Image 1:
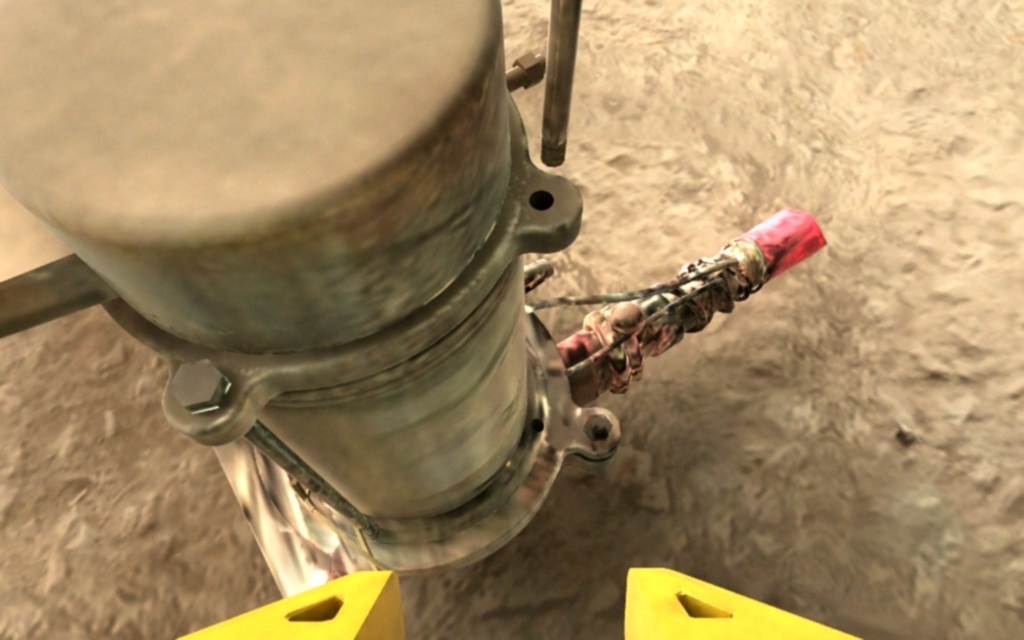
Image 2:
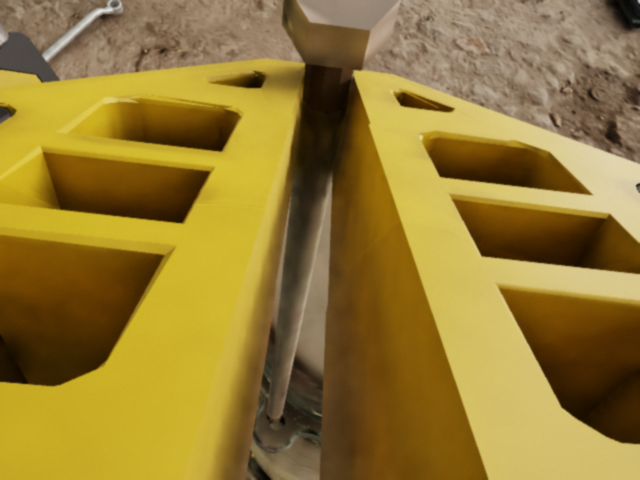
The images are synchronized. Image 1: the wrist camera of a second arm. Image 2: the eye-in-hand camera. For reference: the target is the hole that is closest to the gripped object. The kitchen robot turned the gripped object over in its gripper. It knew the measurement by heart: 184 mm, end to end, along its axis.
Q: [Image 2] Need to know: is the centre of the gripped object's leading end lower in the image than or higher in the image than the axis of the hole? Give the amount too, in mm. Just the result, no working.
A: lower, 2 mm
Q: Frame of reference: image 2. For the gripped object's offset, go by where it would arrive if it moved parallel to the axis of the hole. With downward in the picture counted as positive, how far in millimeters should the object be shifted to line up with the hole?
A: -2 mm
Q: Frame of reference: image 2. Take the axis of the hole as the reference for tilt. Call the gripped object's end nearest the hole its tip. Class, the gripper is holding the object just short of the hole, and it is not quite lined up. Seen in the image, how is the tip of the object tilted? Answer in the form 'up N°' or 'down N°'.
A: up 2°
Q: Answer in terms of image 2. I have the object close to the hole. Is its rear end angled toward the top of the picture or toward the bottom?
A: Bottom
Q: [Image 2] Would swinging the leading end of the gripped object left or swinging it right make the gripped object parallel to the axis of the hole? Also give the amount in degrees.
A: right, 1°
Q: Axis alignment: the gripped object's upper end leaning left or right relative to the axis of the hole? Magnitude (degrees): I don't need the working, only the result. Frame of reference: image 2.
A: right, 1°
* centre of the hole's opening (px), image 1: [541, 200]
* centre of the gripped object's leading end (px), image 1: [552, 159]
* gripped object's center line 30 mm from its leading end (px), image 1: [562, 45]
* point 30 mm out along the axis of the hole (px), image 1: [542, 109]
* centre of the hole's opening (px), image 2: [277, 422]
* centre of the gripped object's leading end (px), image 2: [274, 416]
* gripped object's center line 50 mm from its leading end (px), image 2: [280, 379]
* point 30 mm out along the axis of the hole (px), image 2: [280, 400]
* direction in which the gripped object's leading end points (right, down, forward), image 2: [-0.10, 0.47, 0.88]
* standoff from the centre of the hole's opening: 16 mm
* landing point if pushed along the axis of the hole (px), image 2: [272, 426]
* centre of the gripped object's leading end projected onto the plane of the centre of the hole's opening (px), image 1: [550, 202]
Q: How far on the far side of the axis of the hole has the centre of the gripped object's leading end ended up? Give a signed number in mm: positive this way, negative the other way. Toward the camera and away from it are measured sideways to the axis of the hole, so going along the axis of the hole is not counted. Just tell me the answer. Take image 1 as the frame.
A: -1
